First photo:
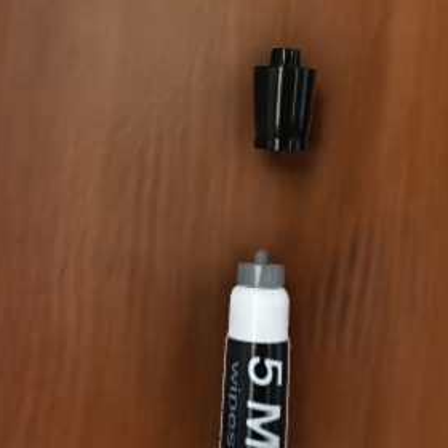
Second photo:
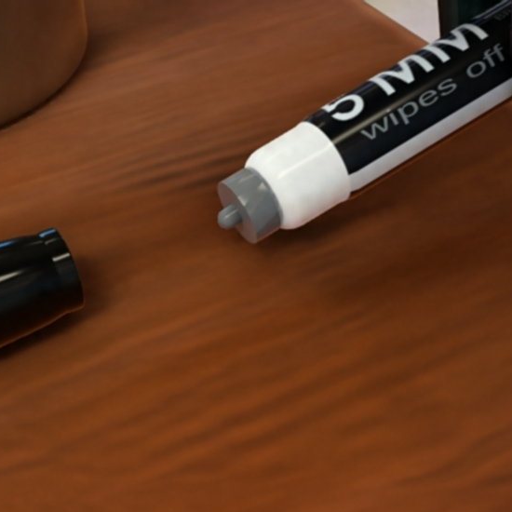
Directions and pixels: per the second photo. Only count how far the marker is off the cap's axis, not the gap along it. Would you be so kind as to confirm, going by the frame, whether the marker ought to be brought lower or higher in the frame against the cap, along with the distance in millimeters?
Higher, 2.3 mm
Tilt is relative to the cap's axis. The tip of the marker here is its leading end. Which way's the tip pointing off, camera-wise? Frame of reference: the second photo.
Away from the camera.
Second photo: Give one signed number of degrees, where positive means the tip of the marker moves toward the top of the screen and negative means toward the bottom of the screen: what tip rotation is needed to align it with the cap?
10
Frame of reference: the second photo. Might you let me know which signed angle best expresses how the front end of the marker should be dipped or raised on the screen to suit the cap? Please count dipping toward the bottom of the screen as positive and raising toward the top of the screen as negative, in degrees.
-10°
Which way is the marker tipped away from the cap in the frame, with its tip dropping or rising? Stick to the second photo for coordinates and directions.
dropping
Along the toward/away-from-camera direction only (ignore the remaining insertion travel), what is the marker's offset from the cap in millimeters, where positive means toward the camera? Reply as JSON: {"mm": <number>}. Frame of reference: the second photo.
{"mm": 2.3}
